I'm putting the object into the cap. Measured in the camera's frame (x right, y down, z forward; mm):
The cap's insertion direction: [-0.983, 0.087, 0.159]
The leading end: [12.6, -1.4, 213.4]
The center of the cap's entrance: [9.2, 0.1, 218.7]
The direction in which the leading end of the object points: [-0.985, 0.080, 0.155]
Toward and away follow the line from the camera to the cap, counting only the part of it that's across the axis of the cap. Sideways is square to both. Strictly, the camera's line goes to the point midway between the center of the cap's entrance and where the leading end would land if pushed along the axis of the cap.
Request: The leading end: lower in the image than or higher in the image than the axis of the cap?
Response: higher
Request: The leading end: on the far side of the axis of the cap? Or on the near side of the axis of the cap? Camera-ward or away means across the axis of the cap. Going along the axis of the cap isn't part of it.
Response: near side
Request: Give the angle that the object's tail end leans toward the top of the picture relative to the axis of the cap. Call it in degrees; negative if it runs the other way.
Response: -0.4
